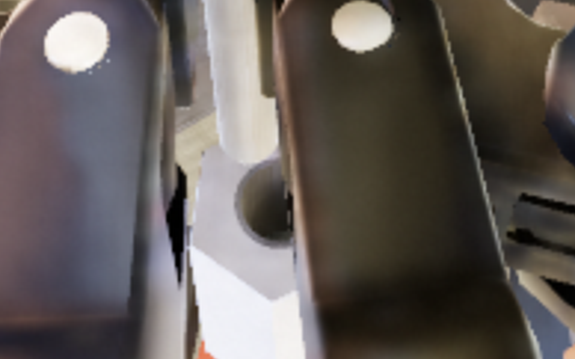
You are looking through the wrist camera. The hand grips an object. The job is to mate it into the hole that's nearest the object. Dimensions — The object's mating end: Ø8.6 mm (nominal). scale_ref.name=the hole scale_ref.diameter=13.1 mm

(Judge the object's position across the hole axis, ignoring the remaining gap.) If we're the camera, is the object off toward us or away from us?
toward us

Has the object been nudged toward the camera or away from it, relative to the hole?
Toward it

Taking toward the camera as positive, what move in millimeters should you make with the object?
-5 mm

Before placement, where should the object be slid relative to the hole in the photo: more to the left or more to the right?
It should be slid more to the right.

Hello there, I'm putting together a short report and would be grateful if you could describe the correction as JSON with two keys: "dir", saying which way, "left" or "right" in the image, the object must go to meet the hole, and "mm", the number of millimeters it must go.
{"dir": "right", "mm": 4}

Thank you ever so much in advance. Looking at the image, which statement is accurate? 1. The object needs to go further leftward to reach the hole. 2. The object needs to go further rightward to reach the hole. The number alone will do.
2
